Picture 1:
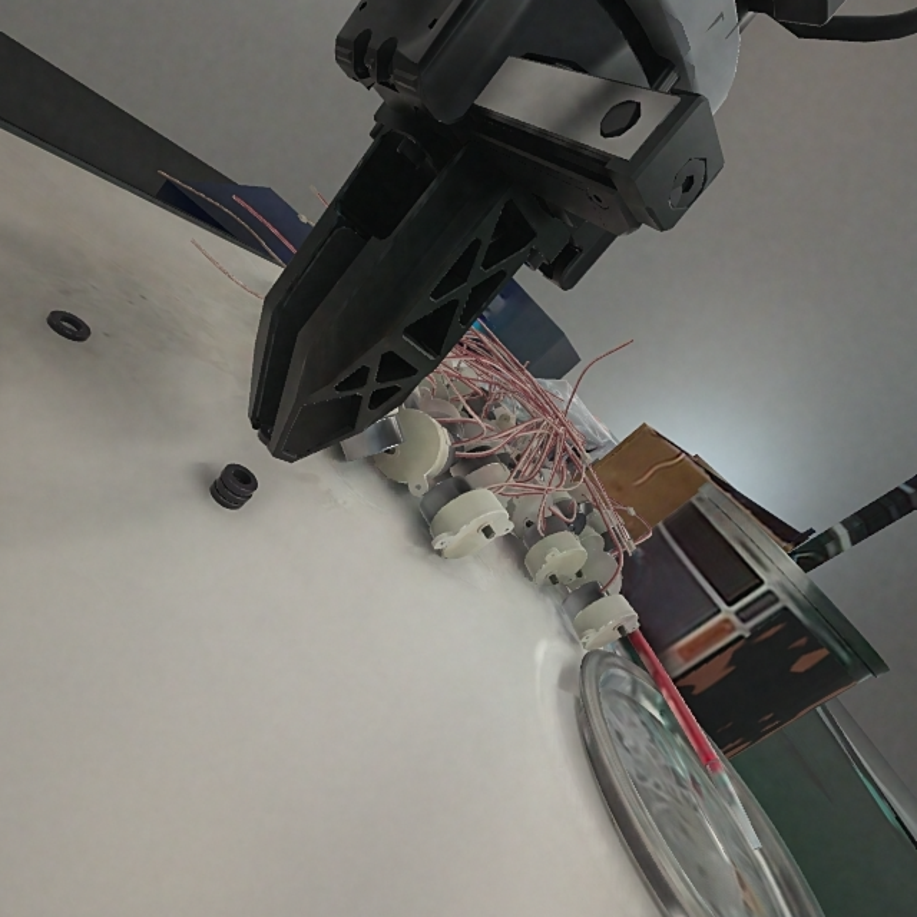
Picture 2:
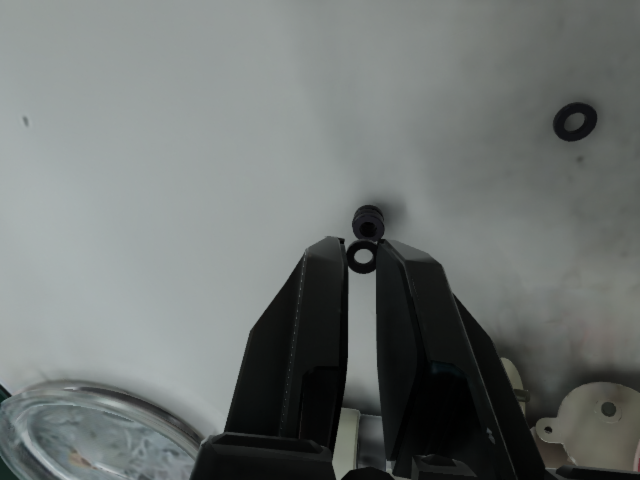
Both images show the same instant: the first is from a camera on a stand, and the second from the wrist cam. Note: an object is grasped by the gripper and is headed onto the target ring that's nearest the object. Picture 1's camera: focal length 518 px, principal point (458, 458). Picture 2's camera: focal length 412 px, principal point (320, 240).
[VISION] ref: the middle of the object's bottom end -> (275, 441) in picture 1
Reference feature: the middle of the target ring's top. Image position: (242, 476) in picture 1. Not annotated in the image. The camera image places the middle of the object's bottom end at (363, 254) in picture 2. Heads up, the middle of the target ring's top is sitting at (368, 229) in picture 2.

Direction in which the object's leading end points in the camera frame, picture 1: [-0.53, 0.77, 0.35]
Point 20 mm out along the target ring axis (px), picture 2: (362, 268)
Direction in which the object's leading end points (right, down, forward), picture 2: [0.05, -0.35, 0.94]
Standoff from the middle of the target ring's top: 14 mm
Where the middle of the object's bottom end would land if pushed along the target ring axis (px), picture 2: (367, 229)
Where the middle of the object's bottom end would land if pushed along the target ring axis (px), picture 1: (241, 477)
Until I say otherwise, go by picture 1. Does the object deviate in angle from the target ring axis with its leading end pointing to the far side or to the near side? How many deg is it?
Far side, 2°
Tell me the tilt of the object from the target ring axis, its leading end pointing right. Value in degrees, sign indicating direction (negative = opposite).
13
